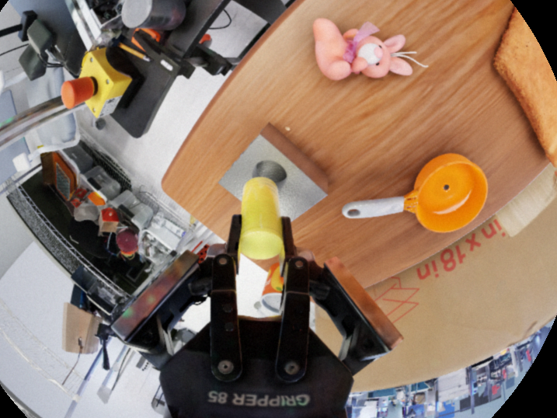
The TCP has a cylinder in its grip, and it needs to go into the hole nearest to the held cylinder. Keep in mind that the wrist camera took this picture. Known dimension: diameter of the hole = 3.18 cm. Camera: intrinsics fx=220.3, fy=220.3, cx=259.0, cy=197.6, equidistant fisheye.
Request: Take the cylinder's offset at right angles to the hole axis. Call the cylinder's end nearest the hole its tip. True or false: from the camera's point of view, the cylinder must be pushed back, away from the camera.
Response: False
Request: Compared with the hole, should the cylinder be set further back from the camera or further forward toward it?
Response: Further forward
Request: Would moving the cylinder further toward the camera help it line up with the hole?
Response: Yes
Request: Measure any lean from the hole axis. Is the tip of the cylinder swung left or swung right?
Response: It's swung left.
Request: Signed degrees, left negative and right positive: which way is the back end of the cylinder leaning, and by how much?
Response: +14.7°
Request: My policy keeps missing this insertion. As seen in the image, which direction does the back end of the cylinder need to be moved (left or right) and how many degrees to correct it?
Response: Left, 14.7 degrees
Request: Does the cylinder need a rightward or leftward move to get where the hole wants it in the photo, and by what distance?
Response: Rightward, 1.9 mm
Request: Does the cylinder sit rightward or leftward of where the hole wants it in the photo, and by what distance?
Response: Leftward, 1.9 mm
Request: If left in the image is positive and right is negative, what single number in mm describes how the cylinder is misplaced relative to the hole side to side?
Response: +1.9 mm
